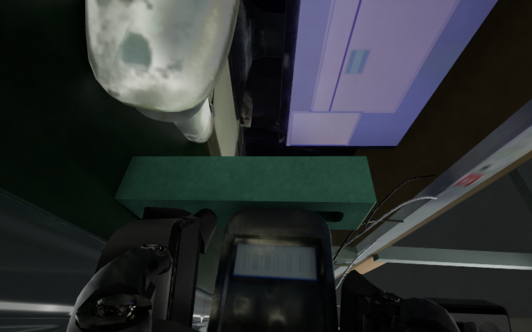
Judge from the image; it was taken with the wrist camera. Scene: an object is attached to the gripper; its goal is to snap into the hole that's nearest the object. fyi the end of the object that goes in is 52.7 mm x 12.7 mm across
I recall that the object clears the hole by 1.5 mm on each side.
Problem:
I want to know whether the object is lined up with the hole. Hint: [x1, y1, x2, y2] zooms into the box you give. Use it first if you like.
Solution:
[150, 92, 390, 332]
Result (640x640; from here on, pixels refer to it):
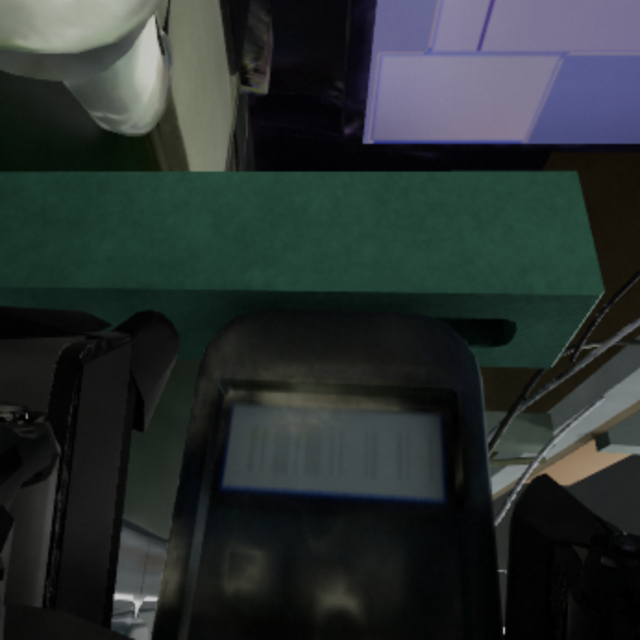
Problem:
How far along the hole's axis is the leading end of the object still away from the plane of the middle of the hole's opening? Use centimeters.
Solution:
0.08 cm
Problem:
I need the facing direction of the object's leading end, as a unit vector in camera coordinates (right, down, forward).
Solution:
[0.07, -0.81, 0.58]
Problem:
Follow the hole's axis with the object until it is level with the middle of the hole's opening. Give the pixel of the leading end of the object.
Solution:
(340, 313)
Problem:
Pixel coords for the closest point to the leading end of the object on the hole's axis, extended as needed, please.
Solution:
(380, 335)
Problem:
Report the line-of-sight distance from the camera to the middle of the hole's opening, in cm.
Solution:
14.2 cm
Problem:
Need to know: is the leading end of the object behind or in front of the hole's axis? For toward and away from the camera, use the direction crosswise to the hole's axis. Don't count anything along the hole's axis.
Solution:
In front
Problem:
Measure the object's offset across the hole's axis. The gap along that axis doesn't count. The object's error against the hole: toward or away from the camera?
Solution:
Toward
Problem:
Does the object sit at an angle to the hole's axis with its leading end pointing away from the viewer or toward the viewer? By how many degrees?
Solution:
1 deg away
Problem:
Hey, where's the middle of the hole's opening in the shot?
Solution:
(380, 331)
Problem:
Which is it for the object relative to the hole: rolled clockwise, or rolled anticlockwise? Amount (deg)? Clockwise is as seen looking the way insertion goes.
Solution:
1 deg anticlockwise
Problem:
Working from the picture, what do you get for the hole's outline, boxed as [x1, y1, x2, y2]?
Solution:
[246, 314, 522, 348]
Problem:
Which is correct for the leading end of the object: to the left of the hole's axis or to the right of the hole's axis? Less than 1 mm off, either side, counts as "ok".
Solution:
Left
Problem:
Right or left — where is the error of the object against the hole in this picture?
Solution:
Left
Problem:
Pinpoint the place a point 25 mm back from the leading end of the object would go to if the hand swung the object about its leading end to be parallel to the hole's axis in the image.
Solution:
(337, 445)
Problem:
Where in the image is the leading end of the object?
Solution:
(340, 316)
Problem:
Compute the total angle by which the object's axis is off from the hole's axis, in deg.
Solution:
2
